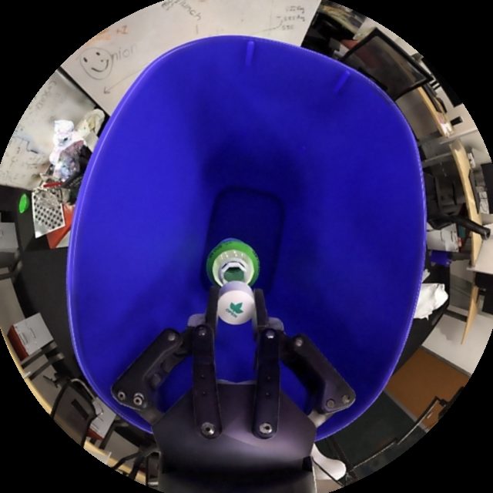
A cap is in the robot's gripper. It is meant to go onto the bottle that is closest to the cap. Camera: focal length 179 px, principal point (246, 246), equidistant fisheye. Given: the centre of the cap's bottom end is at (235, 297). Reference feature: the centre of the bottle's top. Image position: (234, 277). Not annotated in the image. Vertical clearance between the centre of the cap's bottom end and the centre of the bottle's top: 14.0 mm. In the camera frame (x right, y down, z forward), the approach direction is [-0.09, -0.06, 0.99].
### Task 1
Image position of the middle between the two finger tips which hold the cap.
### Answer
(236, 294)

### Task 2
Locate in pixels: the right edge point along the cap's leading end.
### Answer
(253, 295)

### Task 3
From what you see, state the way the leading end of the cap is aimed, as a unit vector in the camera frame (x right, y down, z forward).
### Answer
[-0.07, -0.15, 0.99]

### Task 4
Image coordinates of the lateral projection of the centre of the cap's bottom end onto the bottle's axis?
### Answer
(234, 281)

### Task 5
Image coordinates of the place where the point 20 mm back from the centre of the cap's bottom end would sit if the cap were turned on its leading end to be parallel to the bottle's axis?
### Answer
(236, 305)

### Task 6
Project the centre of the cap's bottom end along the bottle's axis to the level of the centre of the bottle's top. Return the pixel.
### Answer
(235, 292)

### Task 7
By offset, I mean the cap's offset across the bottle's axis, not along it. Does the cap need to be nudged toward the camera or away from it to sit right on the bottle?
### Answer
Toward it

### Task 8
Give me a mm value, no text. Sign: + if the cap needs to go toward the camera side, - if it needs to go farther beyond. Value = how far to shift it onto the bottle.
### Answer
13.5

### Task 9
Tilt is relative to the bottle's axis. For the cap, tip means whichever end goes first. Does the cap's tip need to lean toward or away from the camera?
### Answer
It needs to lean away from the camera.

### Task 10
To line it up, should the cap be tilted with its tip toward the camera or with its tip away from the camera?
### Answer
Tilt it 5° with its tip away from the camera.
